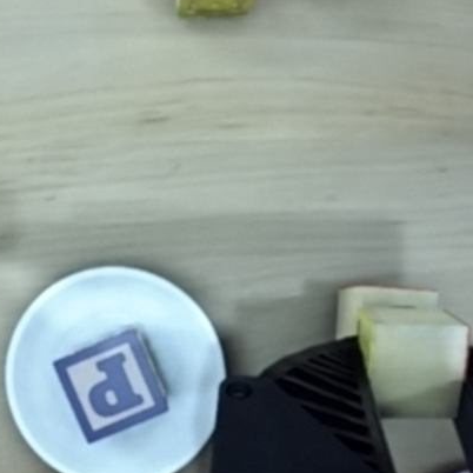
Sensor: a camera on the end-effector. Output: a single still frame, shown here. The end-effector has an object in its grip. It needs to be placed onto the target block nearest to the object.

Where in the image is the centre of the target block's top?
(399, 329)

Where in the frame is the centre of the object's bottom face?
(398, 349)

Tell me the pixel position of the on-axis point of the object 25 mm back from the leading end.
(415, 369)

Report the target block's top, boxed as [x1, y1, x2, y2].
[357, 283, 438, 373]

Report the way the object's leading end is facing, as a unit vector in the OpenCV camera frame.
[-0.03, -0.14, 0.99]

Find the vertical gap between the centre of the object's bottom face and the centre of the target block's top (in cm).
0.64 cm

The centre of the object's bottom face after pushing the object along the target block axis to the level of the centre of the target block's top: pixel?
(391, 348)

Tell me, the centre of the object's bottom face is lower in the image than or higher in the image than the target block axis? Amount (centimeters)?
Lower, 0.70 cm

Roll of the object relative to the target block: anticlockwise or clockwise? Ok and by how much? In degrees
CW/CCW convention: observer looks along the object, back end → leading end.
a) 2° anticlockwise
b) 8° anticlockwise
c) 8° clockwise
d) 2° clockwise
a

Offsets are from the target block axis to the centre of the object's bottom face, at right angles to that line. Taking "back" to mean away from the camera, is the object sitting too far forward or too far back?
too far forward

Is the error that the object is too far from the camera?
No

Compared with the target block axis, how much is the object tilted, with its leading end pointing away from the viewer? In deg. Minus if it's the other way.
9

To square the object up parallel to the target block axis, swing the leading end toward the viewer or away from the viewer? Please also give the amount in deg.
Toward, 9°
